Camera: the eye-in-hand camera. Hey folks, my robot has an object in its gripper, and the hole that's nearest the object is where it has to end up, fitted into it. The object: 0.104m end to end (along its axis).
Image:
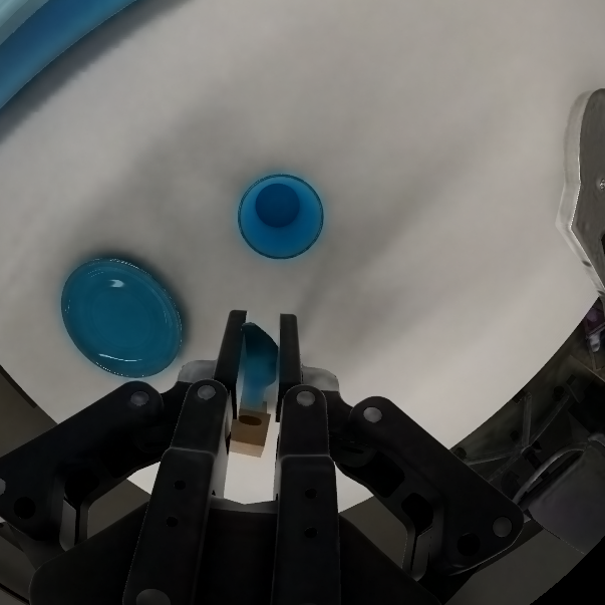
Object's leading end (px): [251, 406]
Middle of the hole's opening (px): [249, 420]
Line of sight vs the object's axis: 15°
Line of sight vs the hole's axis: 15°
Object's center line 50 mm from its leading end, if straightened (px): [254, 375]
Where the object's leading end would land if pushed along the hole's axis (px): [251, 407]
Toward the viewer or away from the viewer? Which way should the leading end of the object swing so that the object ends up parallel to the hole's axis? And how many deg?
Toward, 3°
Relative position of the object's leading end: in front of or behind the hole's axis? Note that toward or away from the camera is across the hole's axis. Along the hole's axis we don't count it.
Behind
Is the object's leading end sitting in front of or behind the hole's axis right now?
Behind
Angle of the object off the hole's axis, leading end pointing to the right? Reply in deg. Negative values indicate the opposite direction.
-1
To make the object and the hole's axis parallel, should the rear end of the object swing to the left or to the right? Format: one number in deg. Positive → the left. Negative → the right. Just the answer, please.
1
